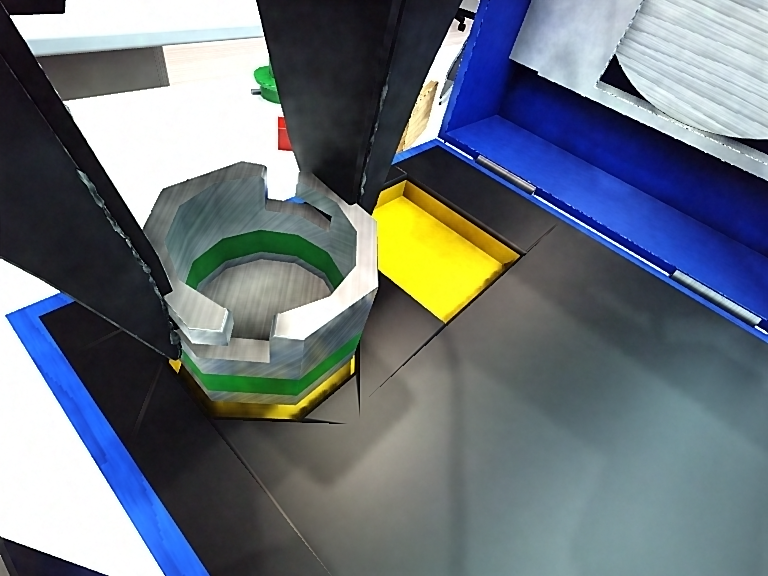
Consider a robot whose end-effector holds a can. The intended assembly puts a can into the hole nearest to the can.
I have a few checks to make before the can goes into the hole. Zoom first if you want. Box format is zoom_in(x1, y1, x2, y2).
zoom_in(110, 170, 500, 560)
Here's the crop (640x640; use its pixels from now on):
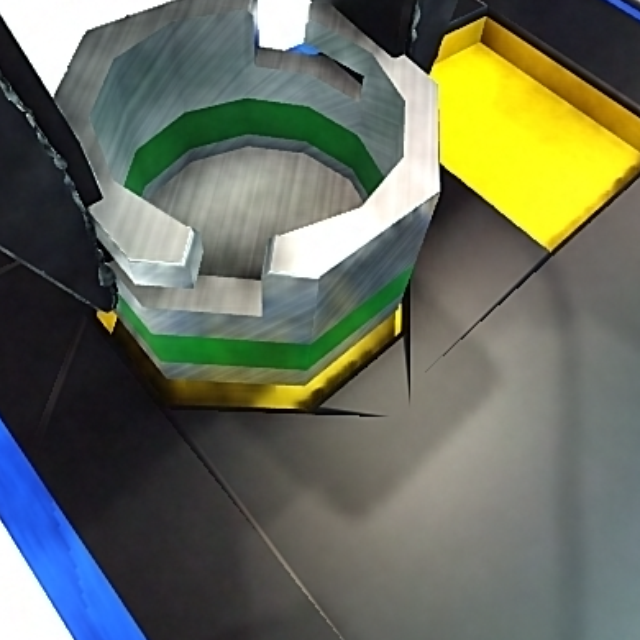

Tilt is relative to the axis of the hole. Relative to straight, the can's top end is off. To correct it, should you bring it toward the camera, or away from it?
away

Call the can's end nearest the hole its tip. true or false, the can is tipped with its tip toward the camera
false

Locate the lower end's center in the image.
(261, 247)

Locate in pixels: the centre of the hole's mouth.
(264, 266)

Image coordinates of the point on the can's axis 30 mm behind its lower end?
(259, 108)

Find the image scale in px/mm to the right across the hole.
6.7

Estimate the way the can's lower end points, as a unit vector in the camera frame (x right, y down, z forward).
[-0.22, 0.59, 0.78]

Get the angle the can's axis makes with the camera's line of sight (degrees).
31.3°

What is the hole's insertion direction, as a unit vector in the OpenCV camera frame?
[-0.18, 0.66, 0.73]

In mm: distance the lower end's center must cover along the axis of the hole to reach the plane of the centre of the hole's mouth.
5 mm

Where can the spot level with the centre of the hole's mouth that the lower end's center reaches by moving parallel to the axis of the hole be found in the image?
(262, 266)
